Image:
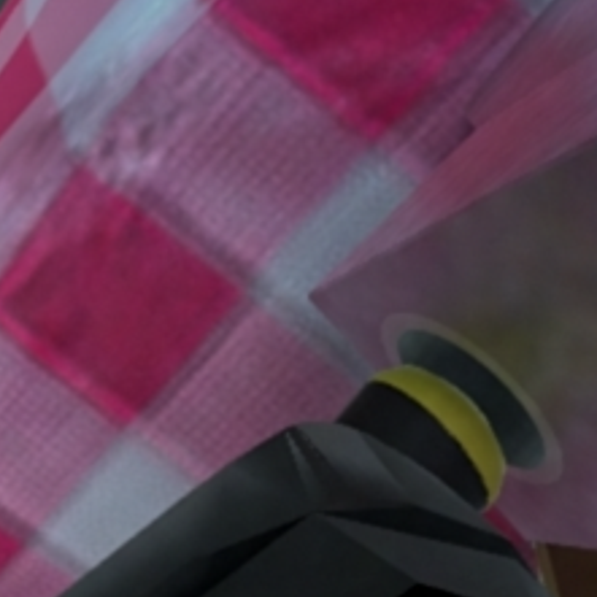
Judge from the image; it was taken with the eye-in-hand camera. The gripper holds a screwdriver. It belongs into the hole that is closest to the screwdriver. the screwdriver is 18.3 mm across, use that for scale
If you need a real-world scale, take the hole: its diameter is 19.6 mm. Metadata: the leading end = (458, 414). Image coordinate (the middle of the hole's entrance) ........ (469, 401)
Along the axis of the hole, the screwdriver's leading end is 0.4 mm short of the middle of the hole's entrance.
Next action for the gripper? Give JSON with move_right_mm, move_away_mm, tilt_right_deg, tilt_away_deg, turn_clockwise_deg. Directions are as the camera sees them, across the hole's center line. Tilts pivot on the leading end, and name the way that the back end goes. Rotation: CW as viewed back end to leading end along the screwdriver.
{"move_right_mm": -0.1, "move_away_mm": -4.0, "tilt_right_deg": 3, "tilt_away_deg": 1, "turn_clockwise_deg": 0}
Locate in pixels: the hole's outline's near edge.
(494, 373)
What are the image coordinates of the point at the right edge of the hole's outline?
(539, 467)
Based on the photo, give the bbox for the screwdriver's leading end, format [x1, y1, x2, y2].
[404, 355, 515, 470]
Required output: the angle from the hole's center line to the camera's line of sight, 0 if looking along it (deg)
69.0
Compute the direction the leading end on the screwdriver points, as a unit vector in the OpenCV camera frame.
[0.73, -0.67, 0.11]
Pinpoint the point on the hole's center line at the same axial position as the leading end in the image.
(467, 403)
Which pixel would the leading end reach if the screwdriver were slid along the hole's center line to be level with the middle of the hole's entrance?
(461, 411)
